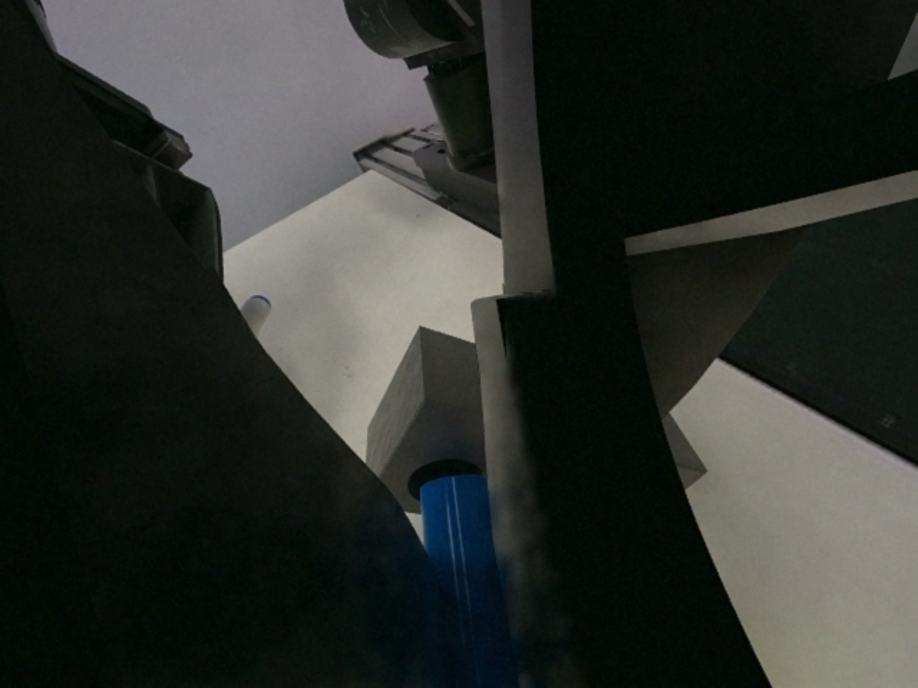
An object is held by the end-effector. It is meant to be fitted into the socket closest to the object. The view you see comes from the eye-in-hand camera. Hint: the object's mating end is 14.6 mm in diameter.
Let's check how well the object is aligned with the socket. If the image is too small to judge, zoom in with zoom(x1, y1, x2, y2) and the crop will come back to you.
zoom(380, 328, 740, 688)
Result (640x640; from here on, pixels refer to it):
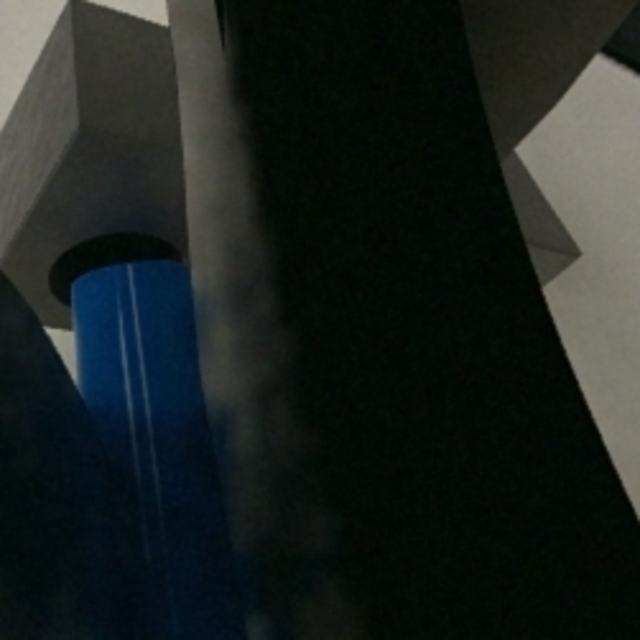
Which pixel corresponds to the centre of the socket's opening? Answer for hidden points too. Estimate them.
[117, 276]
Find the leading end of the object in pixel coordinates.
[131, 278]
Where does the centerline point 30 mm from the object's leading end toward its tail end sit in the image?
[163, 591]
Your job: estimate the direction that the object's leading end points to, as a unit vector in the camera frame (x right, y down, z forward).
[-0.11, -0.83, 0.55]
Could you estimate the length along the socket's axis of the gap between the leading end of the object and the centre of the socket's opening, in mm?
2.4 mm
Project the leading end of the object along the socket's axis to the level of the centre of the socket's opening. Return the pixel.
[129, 260]
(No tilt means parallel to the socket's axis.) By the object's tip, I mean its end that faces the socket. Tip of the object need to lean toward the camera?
No
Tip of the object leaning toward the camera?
Yes
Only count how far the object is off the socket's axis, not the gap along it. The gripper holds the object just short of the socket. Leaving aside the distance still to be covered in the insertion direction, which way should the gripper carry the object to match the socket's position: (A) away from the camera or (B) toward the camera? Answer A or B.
A
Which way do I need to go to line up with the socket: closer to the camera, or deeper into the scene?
Deeper into the scene.
